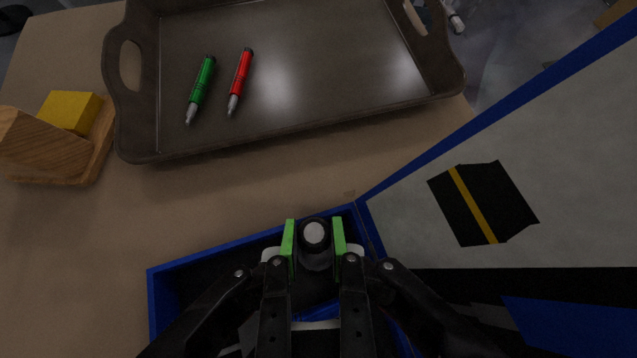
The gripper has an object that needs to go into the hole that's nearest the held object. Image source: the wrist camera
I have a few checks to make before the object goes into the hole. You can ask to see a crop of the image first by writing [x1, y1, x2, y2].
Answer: [260, 190, 360, 290]
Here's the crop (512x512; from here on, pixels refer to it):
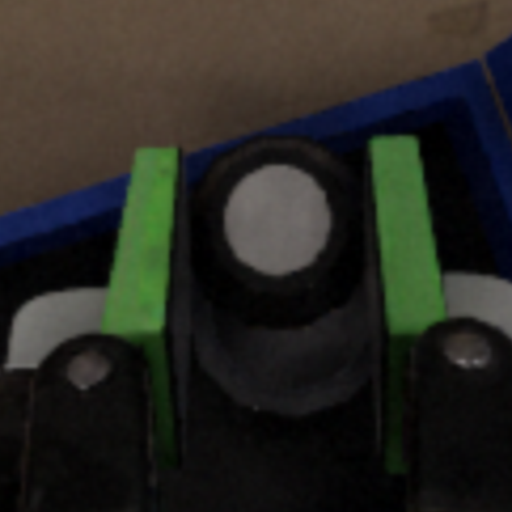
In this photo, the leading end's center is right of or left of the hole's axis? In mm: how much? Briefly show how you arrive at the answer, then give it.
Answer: Leading end at x=280, y=239, hole at x=291, y=301
Gap along the axis ≈ 26.1 mm
Pushed straight in, it lands at x=284, y=246
Its miss has a component of 7.3 px left
Scale that way ≈ 5.41 px/mm
Offset = 7.3 / 5.41 = 1.3 mm
Answer: 1.3 mm left
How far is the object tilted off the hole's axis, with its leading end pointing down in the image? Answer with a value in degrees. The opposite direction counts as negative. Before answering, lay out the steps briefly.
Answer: Leading end at x=280, y=239
20 mm back along its center line: x=278, y=223
If it were straight, that would be at x=277, y=232
The difference has a component of 8.6 px up in the image
At about 7.18 px/mm, that's 8.6 / 7.18 = 1.2 mm
Its rear end leans asin(1.2 / 20) = 3° that way, so its leading end points down in the image
Answer: 3
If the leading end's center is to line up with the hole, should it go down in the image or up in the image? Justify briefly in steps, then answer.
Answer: Leading end at x=280, y=239, hole at x=291, y=301
Gap along the axis ≈ 26.1 mm
Pushed straight in, it lands at x=284, y=246
Its miss has a component of 55.0 px up in the image
Scale that way ≈ 5.68 px/mm
Offset = 55.0 / 5.68 = 9.7 mm
Answer: Down
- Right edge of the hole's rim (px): x=378, y=301
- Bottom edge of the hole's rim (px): x=291, y=395
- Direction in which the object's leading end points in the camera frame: [0.00, 0.38, 0.93]
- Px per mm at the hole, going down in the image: 5.8
